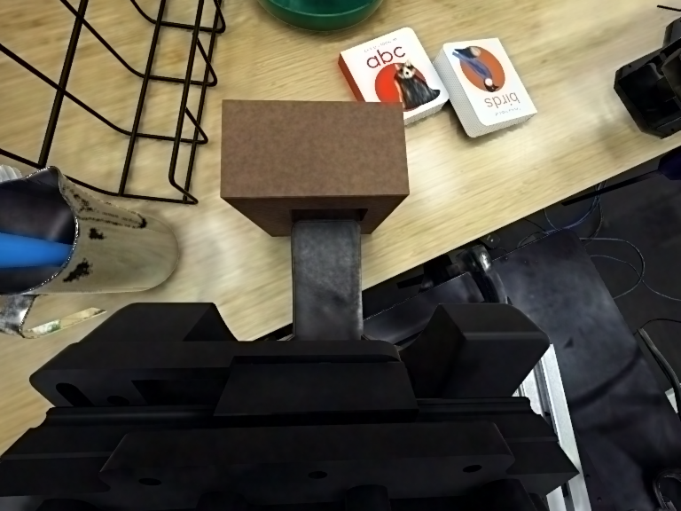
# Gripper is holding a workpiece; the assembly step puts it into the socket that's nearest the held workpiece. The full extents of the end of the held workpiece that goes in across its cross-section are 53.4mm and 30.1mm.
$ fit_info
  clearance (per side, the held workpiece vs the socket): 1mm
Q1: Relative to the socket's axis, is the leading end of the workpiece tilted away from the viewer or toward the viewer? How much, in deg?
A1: 3° away
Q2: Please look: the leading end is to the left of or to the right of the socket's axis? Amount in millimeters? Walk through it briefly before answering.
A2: Leading end at (325, 223), socket at (327, 216)
Gap along the axis ≈ 1.6 mm
Pushed straight in, it lands at (324, 221)
Its miss has a component of 2.9 px to the left
Scale that way ≈ 1.32 px/mm
Offset = 2.9 / 1.32 = 2.2 mm
Answer: 2.2 mm left
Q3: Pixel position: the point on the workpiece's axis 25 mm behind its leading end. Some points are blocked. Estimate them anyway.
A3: (325, 254)
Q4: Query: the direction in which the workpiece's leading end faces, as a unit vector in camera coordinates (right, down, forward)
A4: [-0.04, -0.99, 0.16]
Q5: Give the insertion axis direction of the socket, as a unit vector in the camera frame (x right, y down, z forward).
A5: [-0.04, -0.99, 0.11]
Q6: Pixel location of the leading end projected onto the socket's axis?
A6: (327, 218)
